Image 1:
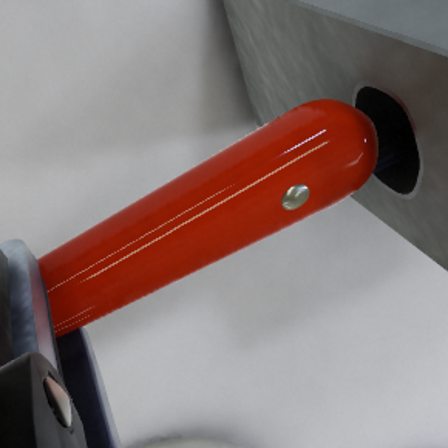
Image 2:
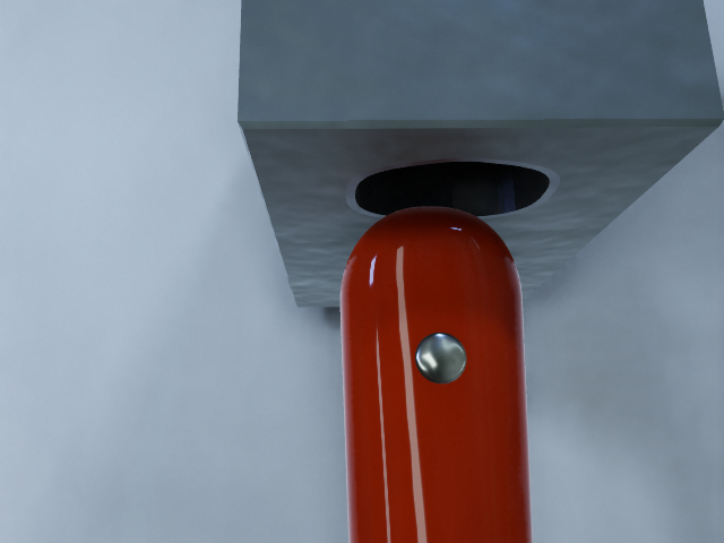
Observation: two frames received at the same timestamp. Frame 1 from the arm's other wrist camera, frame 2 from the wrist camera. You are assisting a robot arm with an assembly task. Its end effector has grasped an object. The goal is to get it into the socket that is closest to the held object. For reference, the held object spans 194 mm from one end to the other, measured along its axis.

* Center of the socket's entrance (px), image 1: [385, 142]
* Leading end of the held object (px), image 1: [368, 129]
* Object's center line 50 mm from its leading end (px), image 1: [101, 268]
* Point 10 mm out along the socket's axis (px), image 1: [327, 173]
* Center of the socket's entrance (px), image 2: [450, 193]
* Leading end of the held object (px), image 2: [426, 210]
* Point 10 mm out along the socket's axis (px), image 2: [456, 287]
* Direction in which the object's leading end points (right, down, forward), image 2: [-0.01, -0.97, 0.25]
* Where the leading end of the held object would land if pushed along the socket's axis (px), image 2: [425, 201]
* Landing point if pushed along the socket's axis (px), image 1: [374, 125]

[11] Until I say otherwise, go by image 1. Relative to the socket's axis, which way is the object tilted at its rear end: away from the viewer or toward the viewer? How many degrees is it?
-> 0°

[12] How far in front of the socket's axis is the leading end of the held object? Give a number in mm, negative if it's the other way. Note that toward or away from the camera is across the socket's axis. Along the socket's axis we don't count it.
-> -0.2

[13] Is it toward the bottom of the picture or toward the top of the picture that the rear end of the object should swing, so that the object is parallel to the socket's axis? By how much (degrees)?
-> Down, 1°

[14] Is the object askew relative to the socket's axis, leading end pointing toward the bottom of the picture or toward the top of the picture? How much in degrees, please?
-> Down, 1°
